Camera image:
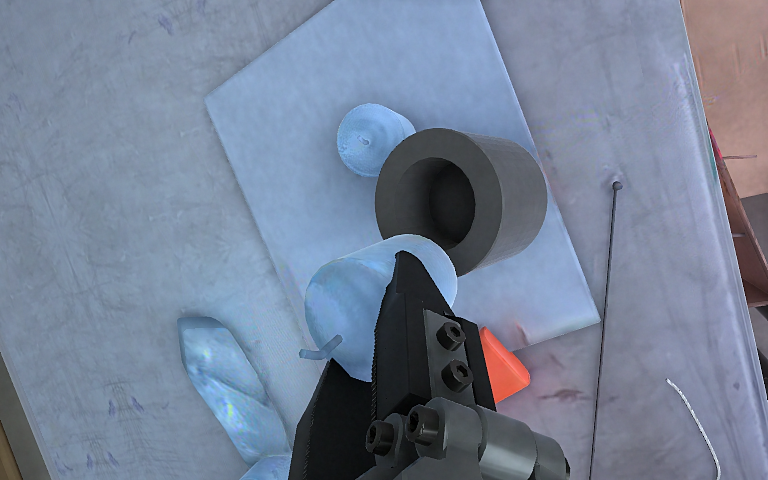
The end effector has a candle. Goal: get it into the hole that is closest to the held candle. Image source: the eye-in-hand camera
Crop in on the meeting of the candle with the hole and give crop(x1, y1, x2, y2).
crop(230, 30, 670, 470)
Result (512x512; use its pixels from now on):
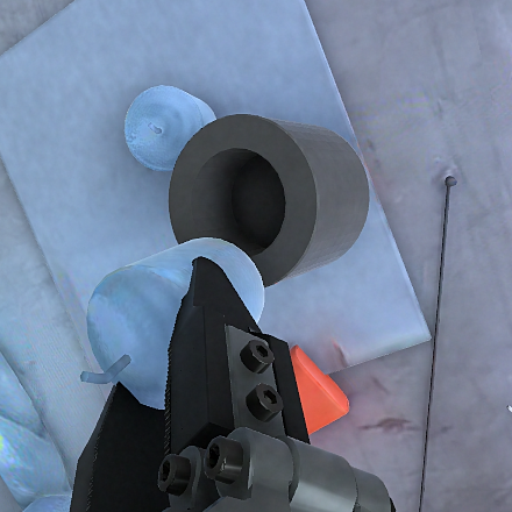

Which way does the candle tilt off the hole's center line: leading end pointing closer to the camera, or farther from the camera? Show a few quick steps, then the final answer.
Leading end at (215, 288)
50 mm back along its center line: (124, 357)
If it were straight, that would be at (96, 325)
The difference has a component of 17.9 px closer to the camera
At about 2.92 px/mm, that's 17.9 / 2.92 = 6.1 mm
Its tail end leans asin(6.1 / 50) = 7° that way, so its leading end points farther from the camera
So: Farther

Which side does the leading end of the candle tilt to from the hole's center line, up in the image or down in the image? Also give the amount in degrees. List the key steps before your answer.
Leading end at (215, 288)
50 mm back along its center line: (124, 357)
If it were straight, that would be at (96, 325)
The difference has a component of 35.3 px down in the image
At about 4.29 px/mm, that's 35.3 / 4.29 = 8.2 mm
Its tail end leans asin(8.2 / 50) = 9° that way, so its leading end points up in the image
So: Up, 9 degrees

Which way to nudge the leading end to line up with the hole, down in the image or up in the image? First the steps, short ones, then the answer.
Leading end at (215, 288), hole at (235, 204)
Gap along the axis ≈ 23.9 mm
Pushed straight in, it lands at (254, 275)
Its miss has a component of 74.0 px down in the image
Scale that way ≈ 2.88 px/mm
Offset = 74.0 / 2.88 = 25.7 mm
So: Up

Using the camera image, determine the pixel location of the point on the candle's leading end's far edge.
(171, 295)

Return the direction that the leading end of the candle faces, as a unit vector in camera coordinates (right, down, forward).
[0.48, -0.25, 0.84]

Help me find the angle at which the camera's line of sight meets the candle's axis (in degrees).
32 degrees
